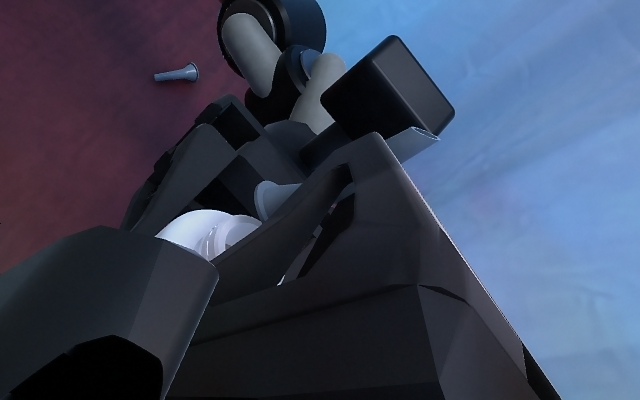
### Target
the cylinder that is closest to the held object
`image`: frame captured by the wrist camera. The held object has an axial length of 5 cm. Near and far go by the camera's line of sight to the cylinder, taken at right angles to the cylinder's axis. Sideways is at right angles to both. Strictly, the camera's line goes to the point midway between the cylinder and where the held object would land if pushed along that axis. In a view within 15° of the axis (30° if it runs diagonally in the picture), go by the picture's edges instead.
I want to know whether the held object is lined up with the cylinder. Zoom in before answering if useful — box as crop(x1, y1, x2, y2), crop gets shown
crop(110, 10, 500, 400)
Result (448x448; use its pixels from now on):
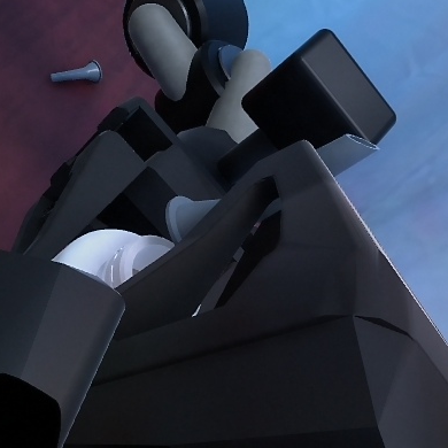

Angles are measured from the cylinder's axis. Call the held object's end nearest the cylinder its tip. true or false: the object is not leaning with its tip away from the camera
true

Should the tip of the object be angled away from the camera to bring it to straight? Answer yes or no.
yes

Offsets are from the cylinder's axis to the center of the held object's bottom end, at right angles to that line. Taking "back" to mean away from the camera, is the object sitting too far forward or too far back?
too far back

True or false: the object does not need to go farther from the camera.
True

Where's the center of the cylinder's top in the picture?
(165, 278)

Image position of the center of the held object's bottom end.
(195, 237)

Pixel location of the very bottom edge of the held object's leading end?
(217, 275)

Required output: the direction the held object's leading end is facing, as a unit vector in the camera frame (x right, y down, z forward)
[-0.81, 0.46, 0.36]

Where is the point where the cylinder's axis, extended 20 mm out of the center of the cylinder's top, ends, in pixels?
(216, 244)

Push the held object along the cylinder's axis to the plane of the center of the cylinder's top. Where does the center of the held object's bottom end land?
(175, 251)
